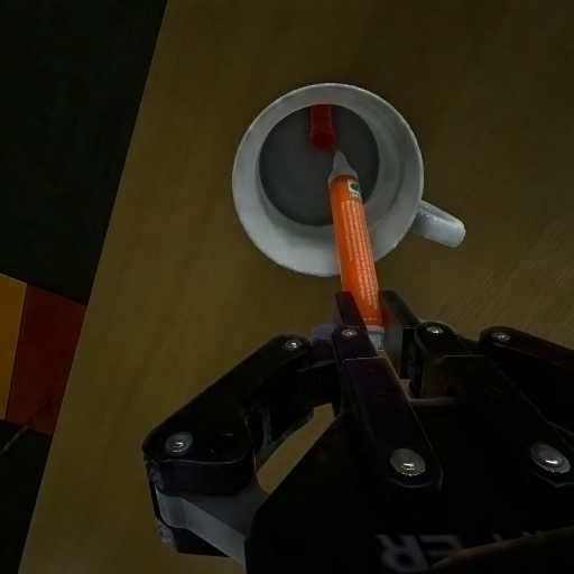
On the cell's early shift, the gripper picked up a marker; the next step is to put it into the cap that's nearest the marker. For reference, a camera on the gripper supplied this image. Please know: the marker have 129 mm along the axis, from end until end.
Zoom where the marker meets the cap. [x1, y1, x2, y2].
[270, 90, 390, 210]
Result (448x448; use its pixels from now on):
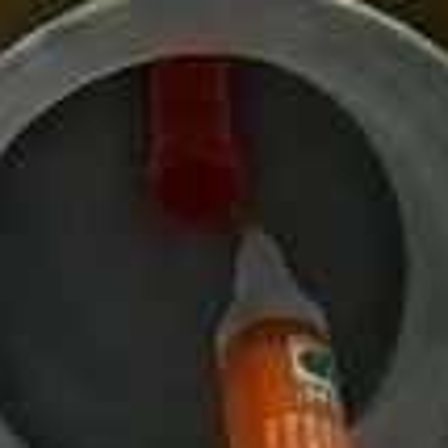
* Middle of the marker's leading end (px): [254, 230]
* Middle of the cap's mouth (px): [196, 190]
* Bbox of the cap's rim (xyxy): [157, 160, 236, 219]
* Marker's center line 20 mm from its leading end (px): [267, 313]
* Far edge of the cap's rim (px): [200, 219]
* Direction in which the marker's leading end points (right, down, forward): [-0.03, -0.83, 0.55]
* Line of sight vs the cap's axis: 45°
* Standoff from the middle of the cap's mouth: 0.0086 m
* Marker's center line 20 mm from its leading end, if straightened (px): [264, 328]
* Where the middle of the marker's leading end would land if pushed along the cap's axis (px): [250, 190]

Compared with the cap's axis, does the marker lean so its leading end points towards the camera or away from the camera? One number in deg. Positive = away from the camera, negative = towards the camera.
9

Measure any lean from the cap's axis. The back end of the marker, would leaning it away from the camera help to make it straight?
Yes

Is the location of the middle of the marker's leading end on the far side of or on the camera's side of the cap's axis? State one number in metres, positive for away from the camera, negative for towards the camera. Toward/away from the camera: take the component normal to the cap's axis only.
0.0015

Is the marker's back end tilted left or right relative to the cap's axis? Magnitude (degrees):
2° right

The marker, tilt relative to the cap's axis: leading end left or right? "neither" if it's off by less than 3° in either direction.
neither
